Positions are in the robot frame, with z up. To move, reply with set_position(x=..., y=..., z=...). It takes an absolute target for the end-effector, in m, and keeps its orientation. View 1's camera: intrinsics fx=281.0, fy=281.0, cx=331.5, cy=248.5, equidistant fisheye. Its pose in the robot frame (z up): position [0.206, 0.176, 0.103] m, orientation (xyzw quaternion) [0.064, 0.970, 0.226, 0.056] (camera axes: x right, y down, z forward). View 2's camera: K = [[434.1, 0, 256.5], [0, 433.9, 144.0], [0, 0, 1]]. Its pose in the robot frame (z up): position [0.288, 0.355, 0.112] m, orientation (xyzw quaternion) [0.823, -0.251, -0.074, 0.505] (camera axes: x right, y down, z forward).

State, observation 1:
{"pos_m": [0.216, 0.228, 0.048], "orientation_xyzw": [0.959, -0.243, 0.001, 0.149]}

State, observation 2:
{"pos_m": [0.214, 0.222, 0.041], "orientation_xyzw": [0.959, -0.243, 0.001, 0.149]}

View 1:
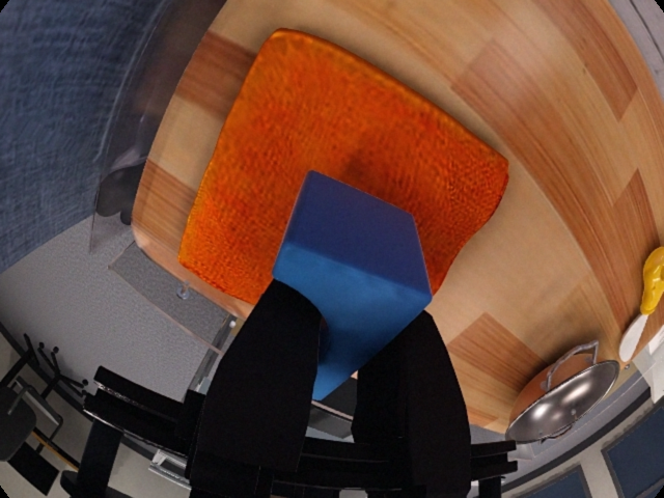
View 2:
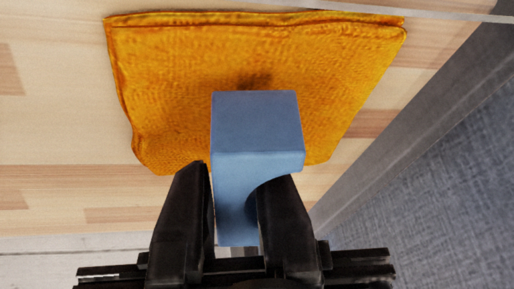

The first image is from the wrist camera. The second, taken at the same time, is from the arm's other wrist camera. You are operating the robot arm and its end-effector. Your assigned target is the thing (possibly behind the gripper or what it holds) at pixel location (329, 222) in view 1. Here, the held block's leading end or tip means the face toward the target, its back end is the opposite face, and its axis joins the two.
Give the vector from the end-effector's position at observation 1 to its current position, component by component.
[-0.002, -0.006, -0.007]
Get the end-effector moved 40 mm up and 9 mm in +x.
set_position(x=0.223, y=0.222, z=0.081)
